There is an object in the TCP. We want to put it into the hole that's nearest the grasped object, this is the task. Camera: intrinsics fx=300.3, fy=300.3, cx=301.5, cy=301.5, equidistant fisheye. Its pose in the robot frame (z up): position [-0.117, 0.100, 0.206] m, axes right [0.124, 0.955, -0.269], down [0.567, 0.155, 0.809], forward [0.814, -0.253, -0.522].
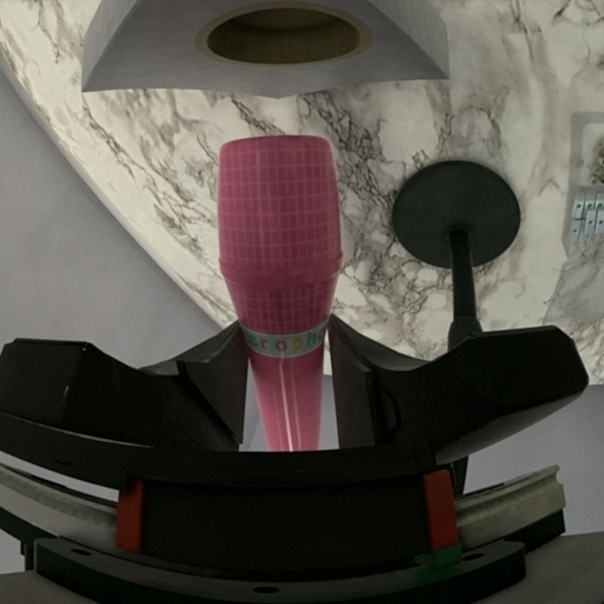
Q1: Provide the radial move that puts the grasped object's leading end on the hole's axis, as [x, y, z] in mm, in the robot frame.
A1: [-9.8, 10.7, 16.3]

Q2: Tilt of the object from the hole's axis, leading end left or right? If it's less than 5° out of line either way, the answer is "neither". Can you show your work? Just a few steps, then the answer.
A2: Leading end at (275, 138)
50 mm back along its center line: (281, 268)
If it were straight, that would be at (279, 270)
The difference has a component of 1.9 px right
At about 2.55 px/mm, that's 1.9 / 2.55 = 0.7 mm
Its back end leans asin(0.7 / 50) = 1° that way, so its leading end points left
So: neither

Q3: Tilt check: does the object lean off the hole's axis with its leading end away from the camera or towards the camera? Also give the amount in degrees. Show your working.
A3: If it were straight, the object would be seen about 85° from end-on
It's seen about 86° from end-on
Its back end leans 86 - 85 = 1° away from the camera, so its leading end points towards the camera
So: Towards, 1°

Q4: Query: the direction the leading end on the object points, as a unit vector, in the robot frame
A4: [-0.88, -0.05, -0.47]

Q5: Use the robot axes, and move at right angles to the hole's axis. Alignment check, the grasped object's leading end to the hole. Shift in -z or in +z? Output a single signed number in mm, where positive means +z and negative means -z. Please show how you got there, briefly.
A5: Move right ≈ 3.1 mm, along [0.15, 0.93, -0.33]
Move away from the camera ≈ -21.6 mm, along [0.47, -0.36, -0.80]
z: 3.1 × -0.33 + -21.6 × -0.8 = 16.3 mm
So: +16.3

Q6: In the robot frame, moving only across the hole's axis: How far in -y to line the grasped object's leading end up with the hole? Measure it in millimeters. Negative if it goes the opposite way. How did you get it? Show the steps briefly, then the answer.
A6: Move right ≈ 3.1 mm, along [0.15, 0.93, -0.33]
Move away from the camera ≈ -21.6 mm, along [0.47, -0.36, -0.80]
y: 3.1 × 0.93 + -21.6 × -0.36 = 10.7 mm
So: -10.7

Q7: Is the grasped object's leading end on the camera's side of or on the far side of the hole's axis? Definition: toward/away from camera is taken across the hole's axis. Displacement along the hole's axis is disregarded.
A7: Far side

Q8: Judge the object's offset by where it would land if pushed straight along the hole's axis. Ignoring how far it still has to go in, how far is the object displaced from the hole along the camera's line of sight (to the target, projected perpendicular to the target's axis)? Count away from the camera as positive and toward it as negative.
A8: +21.6 mm

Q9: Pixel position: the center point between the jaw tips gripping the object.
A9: (285, 309)

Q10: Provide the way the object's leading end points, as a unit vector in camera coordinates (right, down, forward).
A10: [-0.03, -0.89, -0.46]

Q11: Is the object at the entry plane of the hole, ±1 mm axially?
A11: No

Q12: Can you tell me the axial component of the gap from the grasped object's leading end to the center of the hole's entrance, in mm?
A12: 28.6 mm

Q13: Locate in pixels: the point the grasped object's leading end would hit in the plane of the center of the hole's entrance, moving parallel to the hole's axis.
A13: (274, 64)

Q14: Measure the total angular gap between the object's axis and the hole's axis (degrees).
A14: 2°
